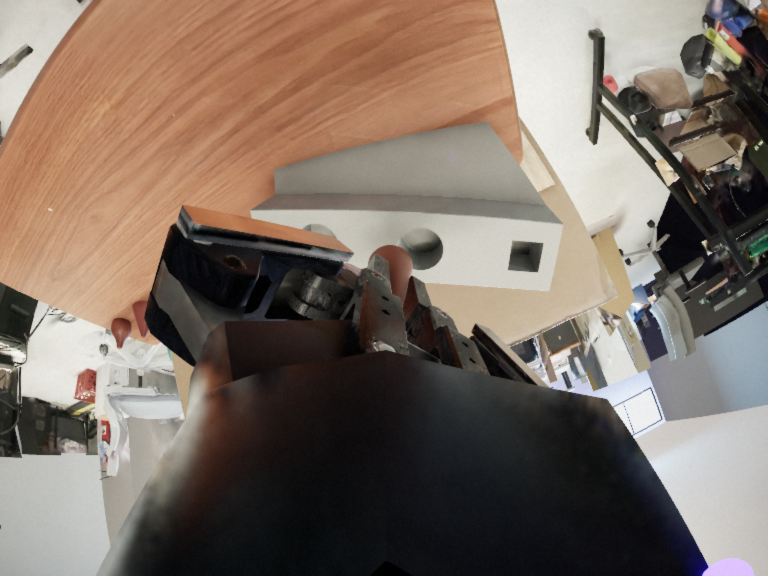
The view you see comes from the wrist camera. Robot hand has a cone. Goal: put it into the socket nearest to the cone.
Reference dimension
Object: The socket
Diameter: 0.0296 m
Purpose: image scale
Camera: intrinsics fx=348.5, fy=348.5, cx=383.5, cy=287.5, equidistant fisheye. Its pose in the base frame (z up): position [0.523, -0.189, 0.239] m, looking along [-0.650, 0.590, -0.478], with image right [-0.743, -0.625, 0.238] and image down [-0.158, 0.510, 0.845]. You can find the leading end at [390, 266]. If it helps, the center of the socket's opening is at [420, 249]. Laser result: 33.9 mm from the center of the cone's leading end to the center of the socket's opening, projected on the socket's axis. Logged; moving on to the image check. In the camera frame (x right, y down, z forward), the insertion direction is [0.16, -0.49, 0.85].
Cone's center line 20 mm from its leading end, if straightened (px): [384, 284]
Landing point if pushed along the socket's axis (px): [397, 243]
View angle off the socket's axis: 24°
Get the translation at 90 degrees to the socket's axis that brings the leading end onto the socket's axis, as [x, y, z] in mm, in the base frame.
[-10.7, -7.1, 6.7]
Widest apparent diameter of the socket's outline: 46 px
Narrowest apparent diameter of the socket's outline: 42 px
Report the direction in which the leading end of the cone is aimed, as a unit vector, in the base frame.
[-0.57, 0.40, -0.72]
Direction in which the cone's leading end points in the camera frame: [0.00, -0.32, 0.95]
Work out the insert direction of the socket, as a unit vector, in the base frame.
[-0.60, 0.15, -0.79]
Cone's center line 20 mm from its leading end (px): [390, 277]
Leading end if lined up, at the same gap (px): [415, 273]
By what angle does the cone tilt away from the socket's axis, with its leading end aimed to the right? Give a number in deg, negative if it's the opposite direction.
-7
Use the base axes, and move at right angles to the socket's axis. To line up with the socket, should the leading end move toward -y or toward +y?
-y
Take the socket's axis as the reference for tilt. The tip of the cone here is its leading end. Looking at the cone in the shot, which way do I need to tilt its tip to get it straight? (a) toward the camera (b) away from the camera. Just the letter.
a
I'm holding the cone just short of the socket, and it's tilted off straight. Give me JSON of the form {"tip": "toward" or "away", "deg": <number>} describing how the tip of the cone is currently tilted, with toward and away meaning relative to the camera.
{"tip": "away", "deg": 13}
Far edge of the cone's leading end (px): [385, 288]
